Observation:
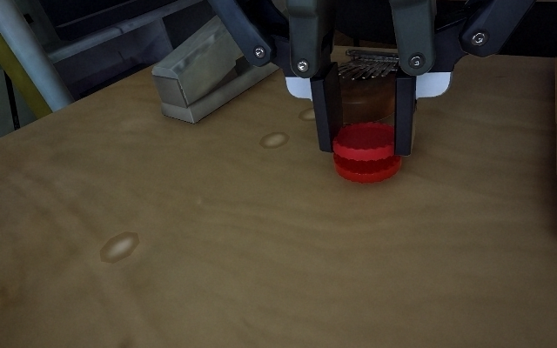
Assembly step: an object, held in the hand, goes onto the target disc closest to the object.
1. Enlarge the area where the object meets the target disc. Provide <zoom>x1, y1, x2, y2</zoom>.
<zoom>290, 90, 440, 240</zoom>
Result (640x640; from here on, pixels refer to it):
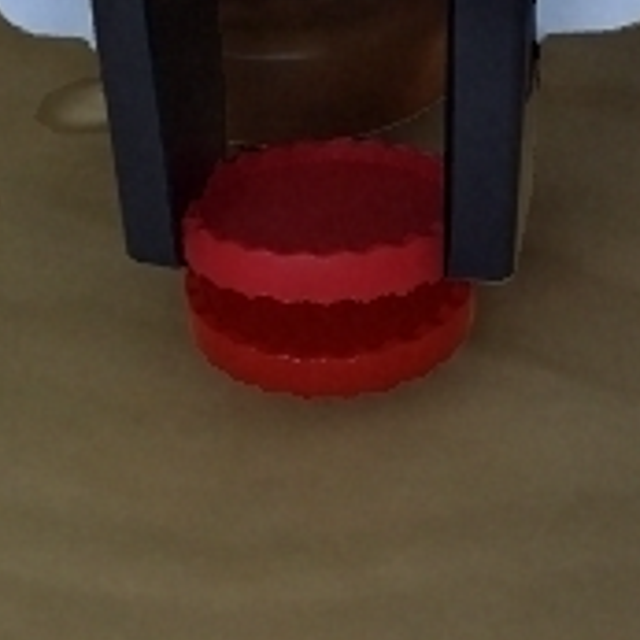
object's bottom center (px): (324, 240)
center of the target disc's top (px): (326, 270)
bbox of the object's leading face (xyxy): [181, 184, 476, 307]
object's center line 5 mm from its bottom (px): (324, 199)
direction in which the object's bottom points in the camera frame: [0.14, 0.87, 0.48]
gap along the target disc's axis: 4.2 mm
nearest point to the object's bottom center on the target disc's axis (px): (324, 239)
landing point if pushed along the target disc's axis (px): (326, 271)
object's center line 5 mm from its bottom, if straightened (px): (323, 202)
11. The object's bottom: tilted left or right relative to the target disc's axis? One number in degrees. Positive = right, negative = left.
-1
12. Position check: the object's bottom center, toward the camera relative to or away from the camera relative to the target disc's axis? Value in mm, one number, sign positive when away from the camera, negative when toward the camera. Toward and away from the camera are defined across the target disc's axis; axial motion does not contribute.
-0.3
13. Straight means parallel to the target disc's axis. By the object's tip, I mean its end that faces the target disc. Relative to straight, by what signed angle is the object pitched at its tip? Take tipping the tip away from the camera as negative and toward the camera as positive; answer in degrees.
+9°
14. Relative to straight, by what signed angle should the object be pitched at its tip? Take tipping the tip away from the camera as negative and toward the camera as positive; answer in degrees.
-9°
